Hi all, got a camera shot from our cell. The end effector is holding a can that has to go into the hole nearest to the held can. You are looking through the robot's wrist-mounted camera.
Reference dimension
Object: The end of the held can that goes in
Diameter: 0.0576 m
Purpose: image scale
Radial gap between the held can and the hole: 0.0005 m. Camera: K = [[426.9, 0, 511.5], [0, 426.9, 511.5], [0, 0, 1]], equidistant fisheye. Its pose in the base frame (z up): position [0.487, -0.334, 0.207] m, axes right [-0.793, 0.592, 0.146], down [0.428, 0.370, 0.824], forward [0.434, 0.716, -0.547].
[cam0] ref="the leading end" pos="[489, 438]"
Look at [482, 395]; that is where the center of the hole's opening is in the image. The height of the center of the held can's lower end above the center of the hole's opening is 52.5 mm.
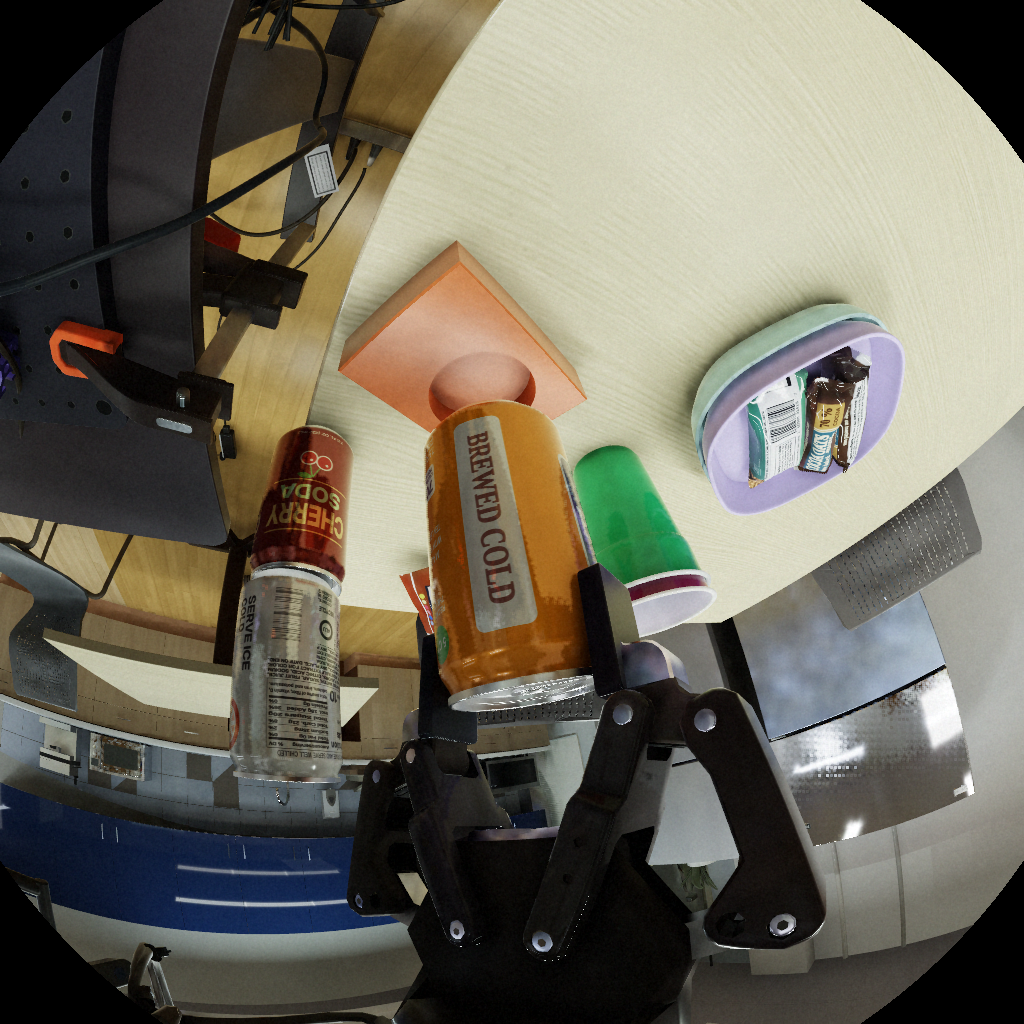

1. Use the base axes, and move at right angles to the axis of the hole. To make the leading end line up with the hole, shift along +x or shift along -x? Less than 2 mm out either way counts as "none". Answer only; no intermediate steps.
+x
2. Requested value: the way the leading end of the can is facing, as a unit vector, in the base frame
[0.00, -0.03, -1.00]
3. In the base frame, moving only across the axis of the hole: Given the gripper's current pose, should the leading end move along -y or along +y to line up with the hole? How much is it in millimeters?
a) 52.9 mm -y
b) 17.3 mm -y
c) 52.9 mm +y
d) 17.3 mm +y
d
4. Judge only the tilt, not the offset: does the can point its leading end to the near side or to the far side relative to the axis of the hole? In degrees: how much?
near side, 1°
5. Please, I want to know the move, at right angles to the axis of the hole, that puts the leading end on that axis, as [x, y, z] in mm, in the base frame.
[11.5, 17.3, 0.0]
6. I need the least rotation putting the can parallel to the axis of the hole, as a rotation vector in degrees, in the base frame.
[2, 0, 0]
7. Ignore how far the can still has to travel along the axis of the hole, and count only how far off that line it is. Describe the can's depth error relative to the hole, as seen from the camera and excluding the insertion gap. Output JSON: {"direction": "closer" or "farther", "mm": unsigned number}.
{"direction": "closer", "mm": 20.8}
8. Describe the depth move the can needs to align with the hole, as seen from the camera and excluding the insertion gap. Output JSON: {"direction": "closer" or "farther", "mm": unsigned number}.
{"direction": "farther", "mm": 20.8}
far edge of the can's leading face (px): [494, 471]
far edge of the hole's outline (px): [488, 432]
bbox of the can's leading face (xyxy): [434, 397, 544, 473]
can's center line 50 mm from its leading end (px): [508, 541]
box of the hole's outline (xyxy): [428, 351, 535, 433]
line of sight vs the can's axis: 48°
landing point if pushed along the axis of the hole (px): [478, 365]
